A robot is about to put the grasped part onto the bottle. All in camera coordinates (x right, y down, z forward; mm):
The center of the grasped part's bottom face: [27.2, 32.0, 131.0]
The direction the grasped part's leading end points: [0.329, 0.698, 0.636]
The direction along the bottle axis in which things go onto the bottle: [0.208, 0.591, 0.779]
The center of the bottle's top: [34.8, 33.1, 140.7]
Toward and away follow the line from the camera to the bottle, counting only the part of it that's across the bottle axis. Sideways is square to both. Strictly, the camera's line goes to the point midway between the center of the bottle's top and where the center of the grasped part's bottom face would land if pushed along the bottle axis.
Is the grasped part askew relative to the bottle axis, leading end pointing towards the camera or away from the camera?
towards
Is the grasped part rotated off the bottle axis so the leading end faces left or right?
right
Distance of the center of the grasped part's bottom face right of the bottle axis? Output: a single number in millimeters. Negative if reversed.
-5.4
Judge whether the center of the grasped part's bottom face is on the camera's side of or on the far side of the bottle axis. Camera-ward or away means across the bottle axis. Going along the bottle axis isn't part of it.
camera's side
